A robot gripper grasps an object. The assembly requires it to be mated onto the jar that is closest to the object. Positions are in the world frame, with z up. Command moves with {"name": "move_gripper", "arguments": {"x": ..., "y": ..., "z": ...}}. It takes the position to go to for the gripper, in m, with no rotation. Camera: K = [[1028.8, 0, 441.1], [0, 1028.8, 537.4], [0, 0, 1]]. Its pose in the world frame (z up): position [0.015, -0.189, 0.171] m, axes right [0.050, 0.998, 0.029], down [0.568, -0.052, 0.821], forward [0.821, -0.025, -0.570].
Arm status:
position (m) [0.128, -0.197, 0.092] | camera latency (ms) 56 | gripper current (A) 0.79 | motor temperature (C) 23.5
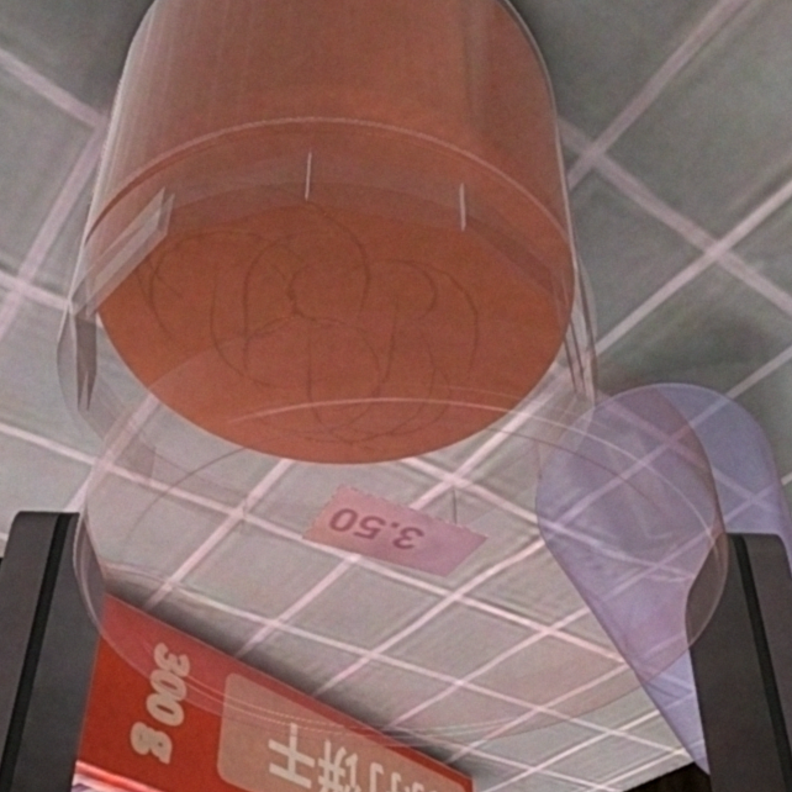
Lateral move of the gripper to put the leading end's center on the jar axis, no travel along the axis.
{"name": "move_gripper", "arguments": {"x": 0.127, "y": -0.207, "z": 0.092}}

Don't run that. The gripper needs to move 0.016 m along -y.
{"name": "move_gripper", "arguments": {"x": 0.128, "y": -0.213, "z": 0.092}}
